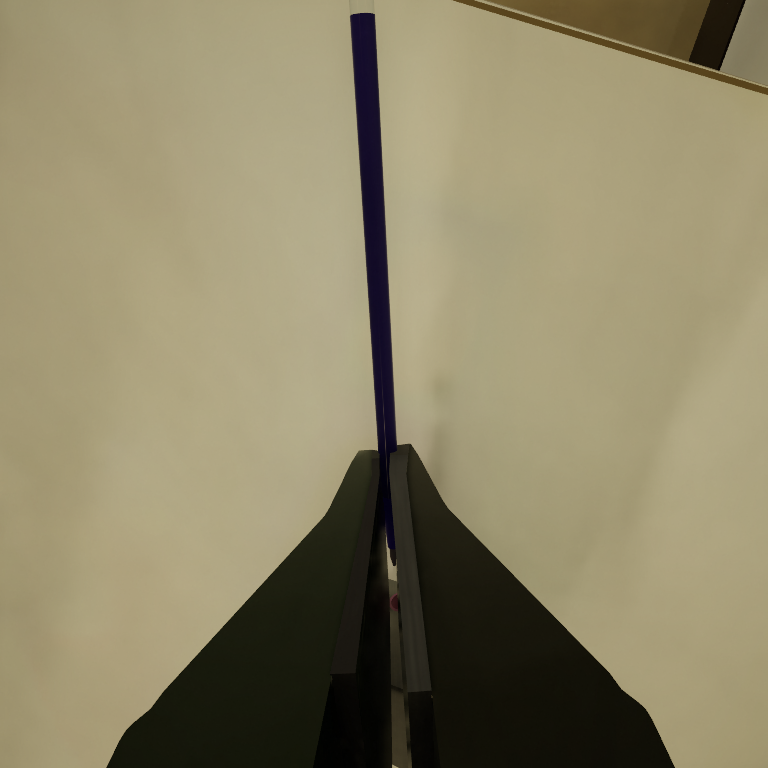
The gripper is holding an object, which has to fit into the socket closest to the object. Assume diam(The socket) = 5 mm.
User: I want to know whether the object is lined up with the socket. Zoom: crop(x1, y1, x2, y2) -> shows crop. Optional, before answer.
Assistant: crop(280, 470, 460, 650)
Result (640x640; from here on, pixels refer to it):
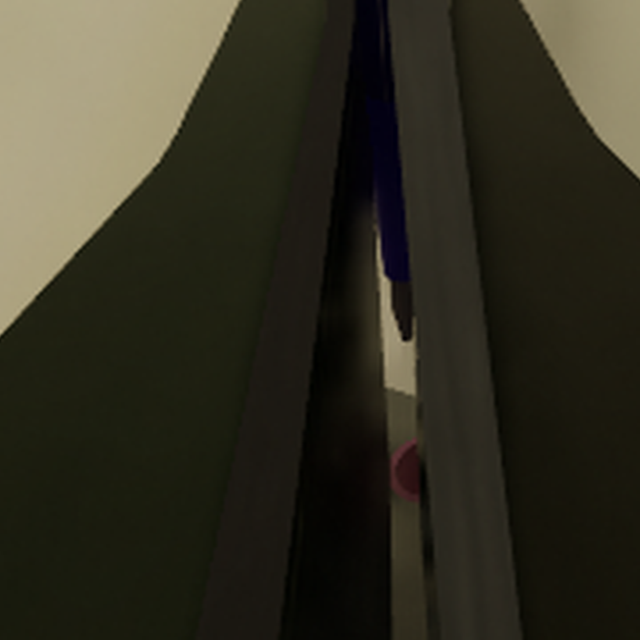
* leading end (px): (406, 338)
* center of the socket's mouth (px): (433, 466)
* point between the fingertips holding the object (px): (396, 103)
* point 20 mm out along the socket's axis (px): (373, 227)
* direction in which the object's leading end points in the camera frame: [0.05, 0.92, 0.38]
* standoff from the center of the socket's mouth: 8.4 mm
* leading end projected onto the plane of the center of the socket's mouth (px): (430, 435)
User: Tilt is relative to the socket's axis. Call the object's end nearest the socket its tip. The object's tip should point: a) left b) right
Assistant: b
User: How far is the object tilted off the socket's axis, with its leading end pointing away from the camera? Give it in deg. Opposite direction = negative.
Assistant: -1
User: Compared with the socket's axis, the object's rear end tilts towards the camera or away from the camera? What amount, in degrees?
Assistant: 1 degree away
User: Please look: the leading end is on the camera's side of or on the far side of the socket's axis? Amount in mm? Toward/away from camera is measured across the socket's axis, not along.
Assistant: 2.8 mm to the far side
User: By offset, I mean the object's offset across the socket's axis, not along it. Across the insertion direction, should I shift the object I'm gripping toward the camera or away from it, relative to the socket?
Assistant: I should shift it toward the camera.
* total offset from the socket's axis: 2.8 mm
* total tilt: 9 degrees
